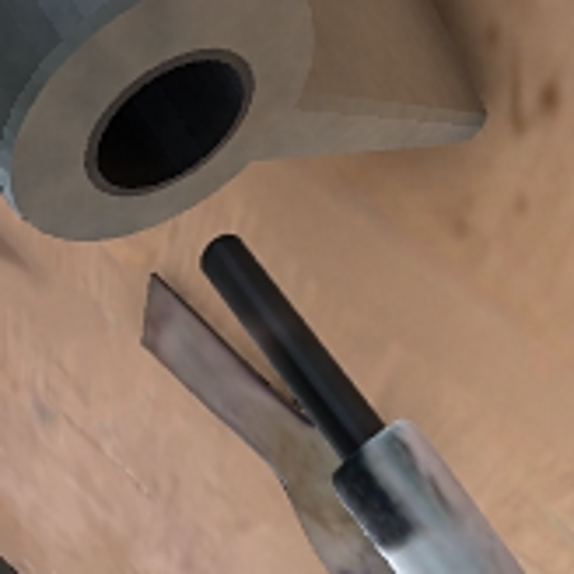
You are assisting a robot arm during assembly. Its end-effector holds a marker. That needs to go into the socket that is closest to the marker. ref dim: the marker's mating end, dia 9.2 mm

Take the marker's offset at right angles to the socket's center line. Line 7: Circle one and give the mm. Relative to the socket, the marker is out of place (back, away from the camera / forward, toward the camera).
Back, away from the camera, 1.9 mm

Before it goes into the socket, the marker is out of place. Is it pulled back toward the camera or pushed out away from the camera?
Pushed out

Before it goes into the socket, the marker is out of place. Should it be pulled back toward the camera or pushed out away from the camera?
Pulled back

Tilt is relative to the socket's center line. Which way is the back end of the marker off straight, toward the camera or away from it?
Toward the camera, by 3°.

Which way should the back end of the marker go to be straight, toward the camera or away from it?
Away from the camera, by 3°.

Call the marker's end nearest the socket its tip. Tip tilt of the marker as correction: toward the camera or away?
As correction, the tip should be tilted 3° toward the camera.

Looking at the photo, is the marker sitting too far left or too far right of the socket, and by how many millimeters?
Too far left, 2.1 mm

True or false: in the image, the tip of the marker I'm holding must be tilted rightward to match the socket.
True
